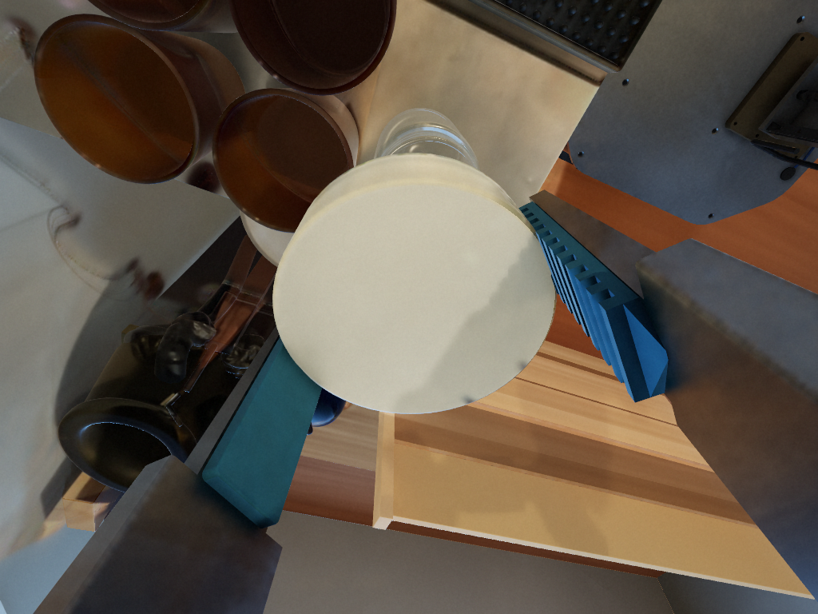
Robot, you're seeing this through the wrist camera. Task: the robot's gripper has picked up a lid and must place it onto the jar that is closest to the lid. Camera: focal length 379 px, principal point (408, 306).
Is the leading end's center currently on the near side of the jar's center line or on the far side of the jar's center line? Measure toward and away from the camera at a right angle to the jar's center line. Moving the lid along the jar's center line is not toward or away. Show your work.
Leading end at (412, 275), jar at (427, 195)
Gap along the axis ≈ 106.8 mm
Pushed straight on, it lands at (406, 171)
Its miss has a component of 26.7 px to the near side
Scale that way ≈ 2.0 px/mm
Offset = 26.7 / 2.0 = 13.4 mm
So: near side

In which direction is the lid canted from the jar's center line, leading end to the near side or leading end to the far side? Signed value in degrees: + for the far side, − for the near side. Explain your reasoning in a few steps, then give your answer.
If it were straight, the lid would be seen about 29° from end-on
It's seen about 29° from end-on
Its back end leans 29 - 29 = 0°
So: 0

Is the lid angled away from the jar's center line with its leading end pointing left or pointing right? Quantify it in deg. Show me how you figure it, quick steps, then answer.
Leading end at (412, 275)
20 mm back along its center line: (415, 320)
If it were straight, that would be at (415, 319)
The difference has a component of 0.6 px right
At about 4.57 px/mm, that's 0.6 / 4.57 = 0.1 mm
Its back end leans asin(0.1 / 20) = 0° that way
So: 0°

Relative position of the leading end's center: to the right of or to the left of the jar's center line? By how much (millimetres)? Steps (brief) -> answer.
Leading end at (412, 275), jar at (427, 195)
Gap along the axis ≈ 106.8 mm
Pushed straight on, it lands at (406, 171)
Its miss has a component of 17.6 px left
Scale that way ≈ 1.98 px/mm
Offset = 17.6 / 1.98 = 8.9 mm
So: left, 8.9 mm

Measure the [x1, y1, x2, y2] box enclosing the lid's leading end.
[293, 152, 529, 362]

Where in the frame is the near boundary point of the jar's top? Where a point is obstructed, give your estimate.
(420, 137)

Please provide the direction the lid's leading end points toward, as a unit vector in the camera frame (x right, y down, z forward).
[-0.03, -0.56, 0.83]

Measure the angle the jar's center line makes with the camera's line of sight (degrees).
18°
